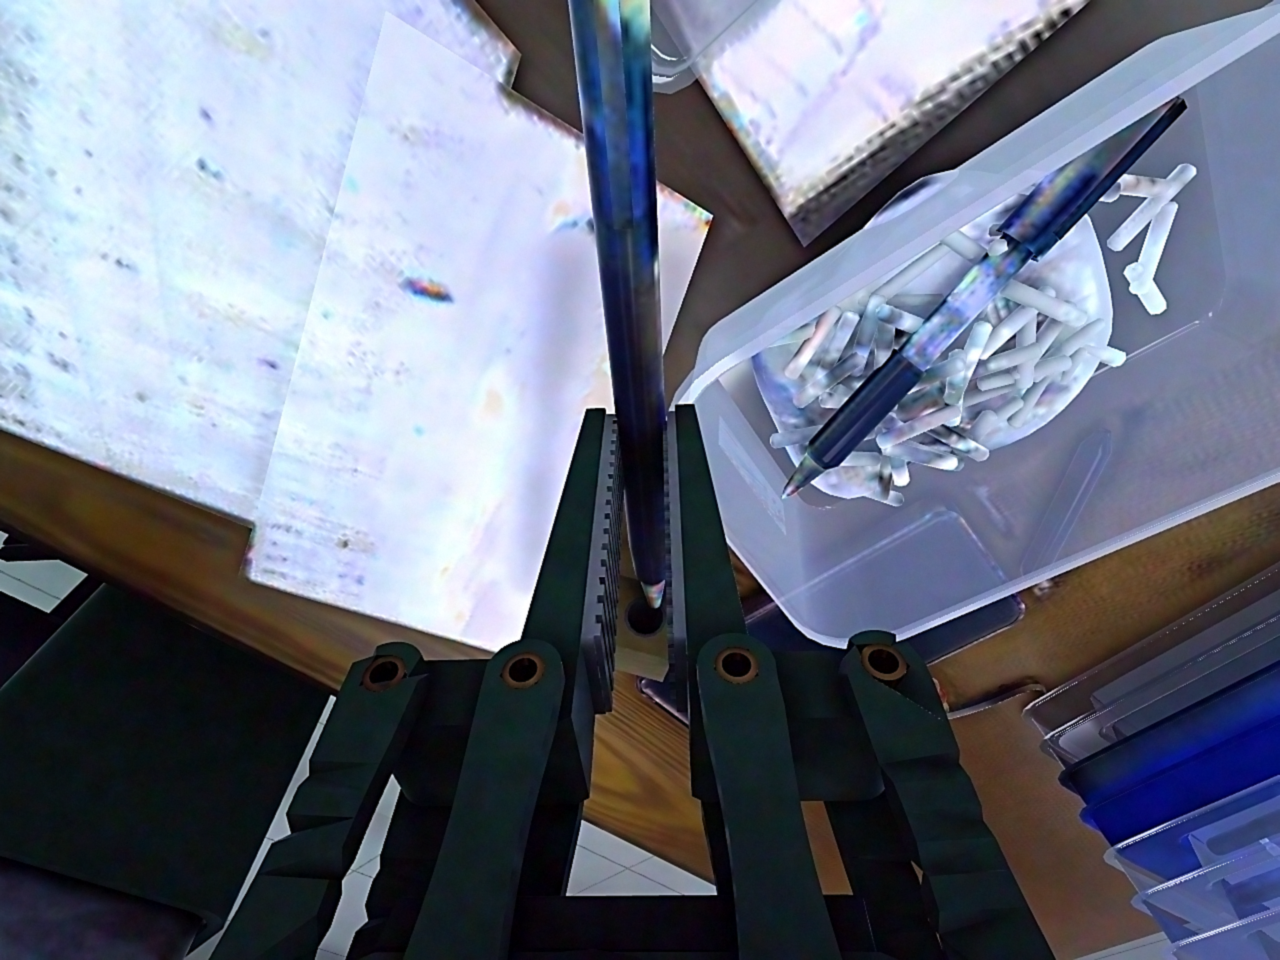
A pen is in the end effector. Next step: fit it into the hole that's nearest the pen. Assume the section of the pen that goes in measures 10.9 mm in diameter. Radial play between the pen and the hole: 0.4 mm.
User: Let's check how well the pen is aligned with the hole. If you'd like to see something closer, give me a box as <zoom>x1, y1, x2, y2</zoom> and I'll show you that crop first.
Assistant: <zoom>590, 510, 730, 650</zoom>
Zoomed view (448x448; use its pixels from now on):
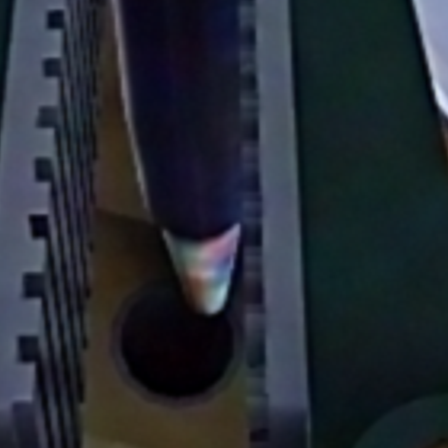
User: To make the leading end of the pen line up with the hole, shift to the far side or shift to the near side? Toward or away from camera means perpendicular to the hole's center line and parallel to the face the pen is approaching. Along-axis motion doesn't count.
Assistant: Near side
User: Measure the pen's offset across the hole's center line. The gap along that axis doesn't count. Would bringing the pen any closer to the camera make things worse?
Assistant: No
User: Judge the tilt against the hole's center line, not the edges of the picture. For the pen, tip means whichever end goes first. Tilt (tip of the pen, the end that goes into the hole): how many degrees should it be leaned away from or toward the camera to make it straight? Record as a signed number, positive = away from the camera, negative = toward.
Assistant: 14.3°
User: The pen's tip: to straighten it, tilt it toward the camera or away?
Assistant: Away, by 14.3°.
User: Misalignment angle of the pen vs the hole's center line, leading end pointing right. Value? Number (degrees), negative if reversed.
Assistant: 11.1
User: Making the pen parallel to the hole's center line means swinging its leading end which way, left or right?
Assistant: Left
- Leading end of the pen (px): (207, 308)
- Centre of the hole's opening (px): (177, 341)
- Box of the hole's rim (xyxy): [121, 286, 232, 397]
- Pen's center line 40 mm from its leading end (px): (186, 41)
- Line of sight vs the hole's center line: 18.2°
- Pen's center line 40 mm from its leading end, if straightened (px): (249, 154)
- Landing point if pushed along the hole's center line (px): (206, 313)
